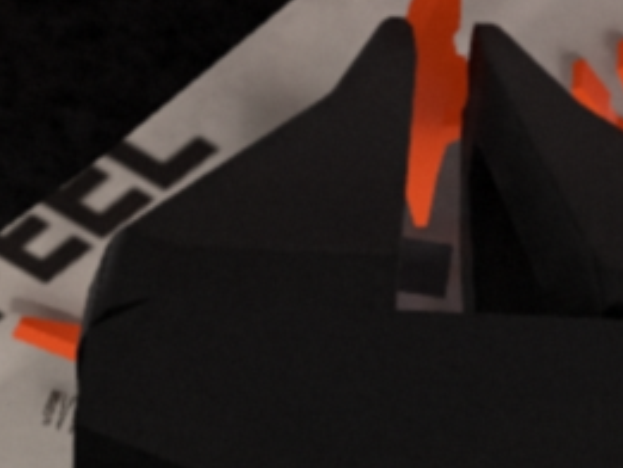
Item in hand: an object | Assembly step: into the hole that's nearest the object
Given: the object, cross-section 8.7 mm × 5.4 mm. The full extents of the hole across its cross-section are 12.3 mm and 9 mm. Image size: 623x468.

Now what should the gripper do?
Tilt the object's back end 4° away from the camera, pivoting on its leading end. Twist it 17° clockwise, as seen from its back end. Move the object 2.0 mm away from the camera. Then push it straight in.
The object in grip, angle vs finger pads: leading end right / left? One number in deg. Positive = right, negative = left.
0
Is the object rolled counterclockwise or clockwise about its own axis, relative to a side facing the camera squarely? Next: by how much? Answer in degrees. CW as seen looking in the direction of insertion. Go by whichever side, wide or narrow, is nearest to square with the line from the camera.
counterclockwise, 16°
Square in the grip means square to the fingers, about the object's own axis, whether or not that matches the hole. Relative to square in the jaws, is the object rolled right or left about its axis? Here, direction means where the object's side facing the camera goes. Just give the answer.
right
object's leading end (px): [416, 208]
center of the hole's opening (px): [405, 264]
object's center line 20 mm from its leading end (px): [431, 117]
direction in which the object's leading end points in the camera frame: [-0.15, 0.62, 0.77]
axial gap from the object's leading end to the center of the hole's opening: 15.7 mm
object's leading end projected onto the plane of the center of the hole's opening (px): [405, 277]
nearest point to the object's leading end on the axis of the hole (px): [416, 195]
